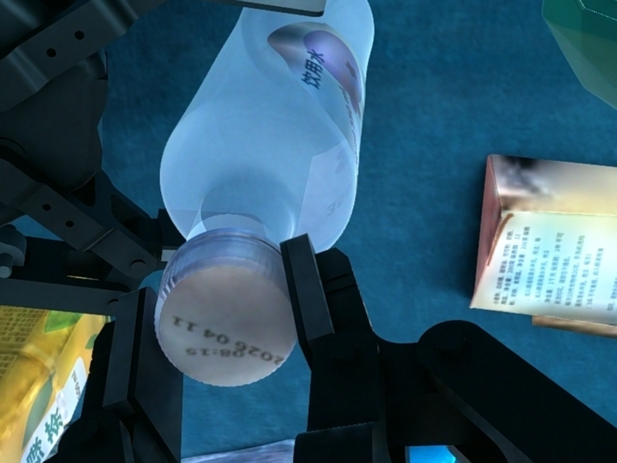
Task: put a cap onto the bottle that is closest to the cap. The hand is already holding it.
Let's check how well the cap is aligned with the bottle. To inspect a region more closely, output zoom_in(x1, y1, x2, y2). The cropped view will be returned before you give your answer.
zoom_in(70, 170, 310, 410)
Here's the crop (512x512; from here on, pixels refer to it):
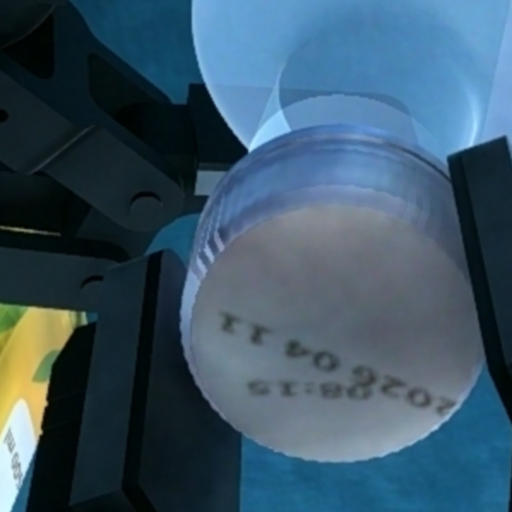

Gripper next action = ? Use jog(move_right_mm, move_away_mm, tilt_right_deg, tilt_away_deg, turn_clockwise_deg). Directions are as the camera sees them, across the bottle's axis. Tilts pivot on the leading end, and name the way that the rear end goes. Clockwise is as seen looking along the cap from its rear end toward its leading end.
jog(-1.7, -3.7, -5, 15, 0)
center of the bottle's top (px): (351,187)
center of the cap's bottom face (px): (341,261)
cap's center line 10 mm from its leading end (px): (338,300)
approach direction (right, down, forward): [0.11, -0.53, 0.84]
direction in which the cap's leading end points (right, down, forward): [-0.06, -0.34, 0.94]
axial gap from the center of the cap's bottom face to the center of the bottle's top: 8.7 mm
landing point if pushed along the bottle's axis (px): (356,216)
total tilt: 15.9°
